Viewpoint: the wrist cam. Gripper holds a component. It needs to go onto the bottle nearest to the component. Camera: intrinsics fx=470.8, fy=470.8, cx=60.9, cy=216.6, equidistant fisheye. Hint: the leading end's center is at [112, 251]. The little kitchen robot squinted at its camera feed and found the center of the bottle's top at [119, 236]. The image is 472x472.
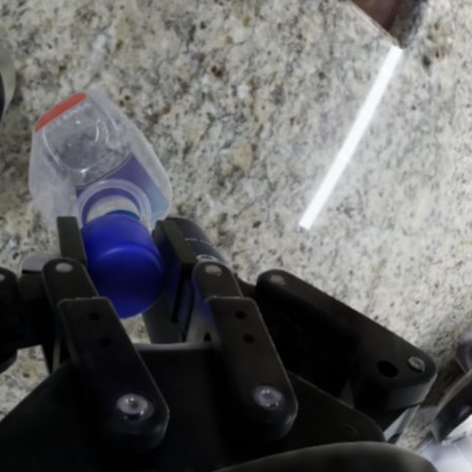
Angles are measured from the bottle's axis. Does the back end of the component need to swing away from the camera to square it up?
No

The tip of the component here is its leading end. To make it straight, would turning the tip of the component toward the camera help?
No

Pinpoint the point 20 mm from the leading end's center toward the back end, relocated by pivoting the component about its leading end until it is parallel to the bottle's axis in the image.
[120, 278]

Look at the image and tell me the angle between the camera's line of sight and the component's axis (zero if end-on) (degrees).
30.1°

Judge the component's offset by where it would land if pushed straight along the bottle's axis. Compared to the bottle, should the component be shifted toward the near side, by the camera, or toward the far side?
Toward the near side, 1.9 mm.

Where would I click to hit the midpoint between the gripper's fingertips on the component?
[111, 241]

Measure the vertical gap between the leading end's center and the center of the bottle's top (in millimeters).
5.9 mm

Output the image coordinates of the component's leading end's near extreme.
[100, 215]

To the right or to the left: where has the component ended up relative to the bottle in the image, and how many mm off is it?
To the left, 4.1 mm

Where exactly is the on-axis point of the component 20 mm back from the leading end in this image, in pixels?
[121, 280]

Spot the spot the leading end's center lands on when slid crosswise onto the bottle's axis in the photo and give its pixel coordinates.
[121, 243]

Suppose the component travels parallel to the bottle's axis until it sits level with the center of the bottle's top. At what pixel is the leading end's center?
[110, 244]

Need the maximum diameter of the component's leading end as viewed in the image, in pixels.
83 px

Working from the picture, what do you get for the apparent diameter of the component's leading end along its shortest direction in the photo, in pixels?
72 px

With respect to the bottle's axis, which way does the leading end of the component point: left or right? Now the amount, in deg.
Left, 0.7°

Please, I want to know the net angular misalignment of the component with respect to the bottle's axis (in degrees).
2.4°

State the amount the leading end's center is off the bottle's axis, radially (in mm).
4.5 mm
